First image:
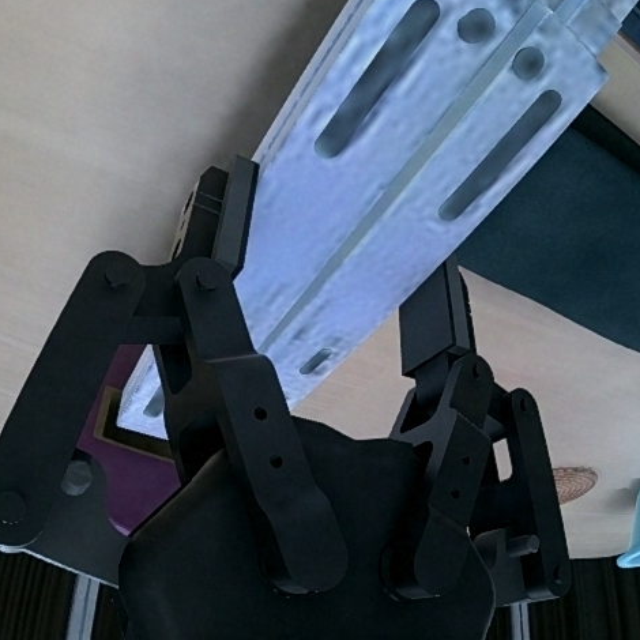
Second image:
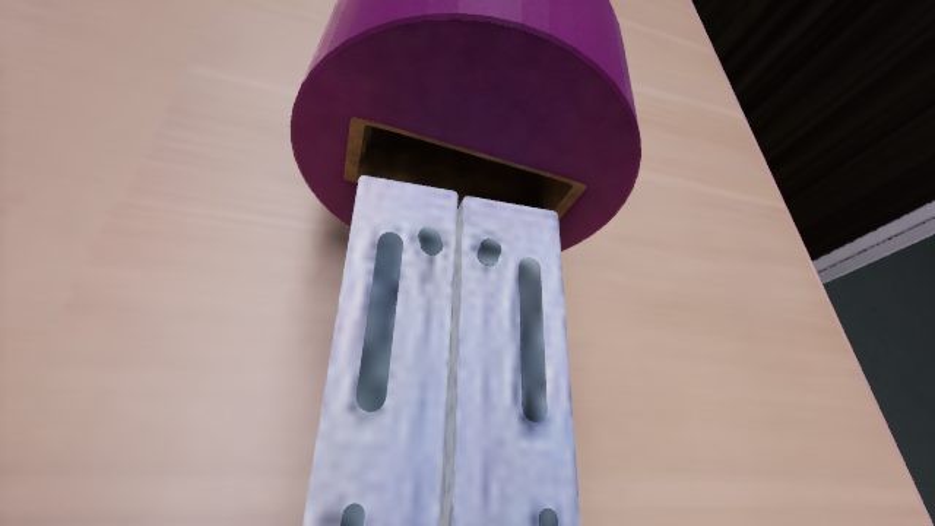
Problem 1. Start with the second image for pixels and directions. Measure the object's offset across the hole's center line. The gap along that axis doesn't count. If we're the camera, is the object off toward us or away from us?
away from us
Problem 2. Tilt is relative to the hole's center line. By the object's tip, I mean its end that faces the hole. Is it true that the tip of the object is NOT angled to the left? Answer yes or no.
no
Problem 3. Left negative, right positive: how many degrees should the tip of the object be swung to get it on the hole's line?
3°
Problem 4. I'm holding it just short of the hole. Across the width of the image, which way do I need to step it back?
To the right.
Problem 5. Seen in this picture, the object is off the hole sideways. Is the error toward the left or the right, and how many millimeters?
Toward the left, 1.1 mm
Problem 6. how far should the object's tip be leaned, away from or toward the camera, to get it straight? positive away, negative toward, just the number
+5°
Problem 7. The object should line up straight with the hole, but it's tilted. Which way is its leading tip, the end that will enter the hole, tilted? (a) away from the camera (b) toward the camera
b
